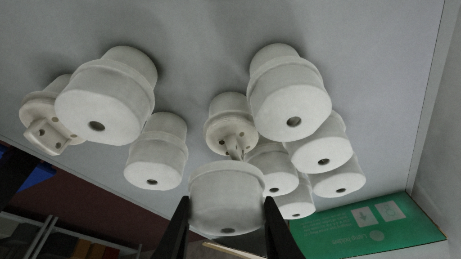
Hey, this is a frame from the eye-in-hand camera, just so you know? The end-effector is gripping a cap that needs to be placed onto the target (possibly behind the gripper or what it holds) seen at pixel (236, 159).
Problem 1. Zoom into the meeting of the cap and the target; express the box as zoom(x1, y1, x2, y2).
zoom(160, 120, 280, 240)
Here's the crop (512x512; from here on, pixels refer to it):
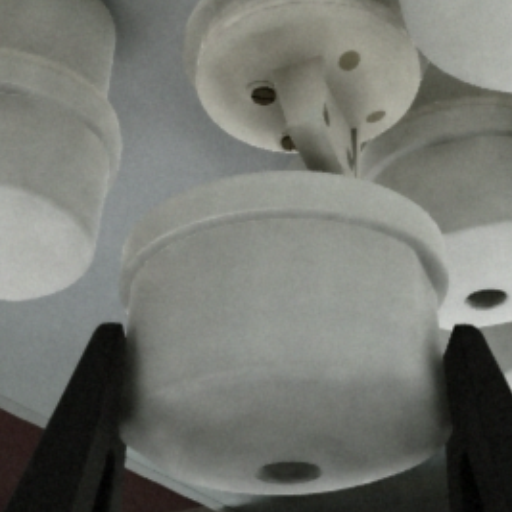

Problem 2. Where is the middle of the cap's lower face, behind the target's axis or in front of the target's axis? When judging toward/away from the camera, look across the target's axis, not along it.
In front

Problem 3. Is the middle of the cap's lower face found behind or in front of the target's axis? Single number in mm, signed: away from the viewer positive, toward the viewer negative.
-1.1

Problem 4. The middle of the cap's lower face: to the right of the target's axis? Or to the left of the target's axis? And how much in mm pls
Left, 7.3 mm

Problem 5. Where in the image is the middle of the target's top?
(325, 169)

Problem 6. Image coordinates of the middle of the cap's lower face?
(284, 262)

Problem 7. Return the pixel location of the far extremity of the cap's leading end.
(289, 333)

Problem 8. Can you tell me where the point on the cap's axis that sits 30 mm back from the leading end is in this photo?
(288, 463)

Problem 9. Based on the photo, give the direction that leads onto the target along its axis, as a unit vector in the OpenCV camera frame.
[-0.03, -0.71, 0.70]

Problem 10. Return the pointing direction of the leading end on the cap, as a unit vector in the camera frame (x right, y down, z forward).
[-0.03, -0.72, 0.69]

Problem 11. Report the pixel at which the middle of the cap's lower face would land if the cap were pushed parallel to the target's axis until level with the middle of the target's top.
(282, 167)

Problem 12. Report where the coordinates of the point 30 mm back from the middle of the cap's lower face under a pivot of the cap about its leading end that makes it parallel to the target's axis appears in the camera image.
(287, 463)
